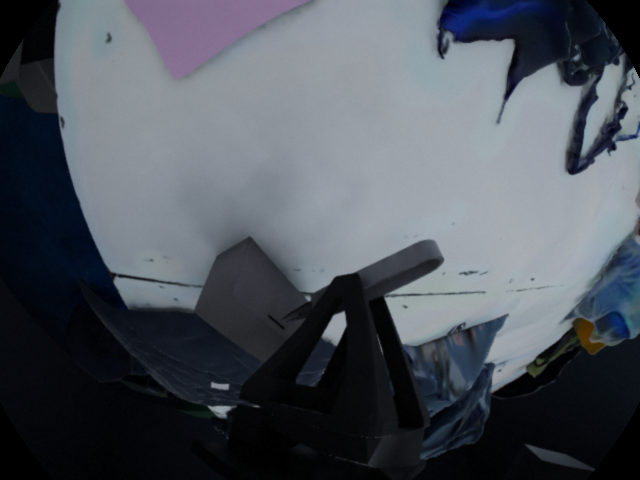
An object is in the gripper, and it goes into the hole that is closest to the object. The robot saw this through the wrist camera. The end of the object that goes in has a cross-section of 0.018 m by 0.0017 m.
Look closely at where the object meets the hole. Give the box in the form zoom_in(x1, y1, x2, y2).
zoom_in(240, 260, 340, 360)
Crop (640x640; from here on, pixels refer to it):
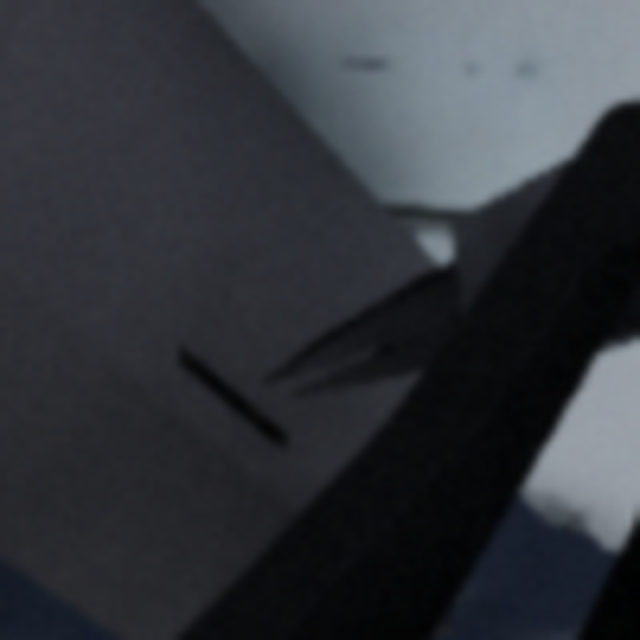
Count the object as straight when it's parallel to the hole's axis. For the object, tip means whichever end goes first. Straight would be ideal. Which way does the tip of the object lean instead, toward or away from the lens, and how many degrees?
Away from the lens, 9°
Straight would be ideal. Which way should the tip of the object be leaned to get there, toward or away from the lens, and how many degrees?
Toward the lens, 9°
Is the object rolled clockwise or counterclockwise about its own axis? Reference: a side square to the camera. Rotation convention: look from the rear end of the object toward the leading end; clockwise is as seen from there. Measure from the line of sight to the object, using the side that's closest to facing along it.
clockwise
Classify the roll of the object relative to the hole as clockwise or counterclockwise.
counterclockwise
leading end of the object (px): [273, 391]
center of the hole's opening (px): [234, 400]
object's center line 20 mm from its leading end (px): [424, 332]
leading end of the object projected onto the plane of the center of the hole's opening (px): [235, 405]
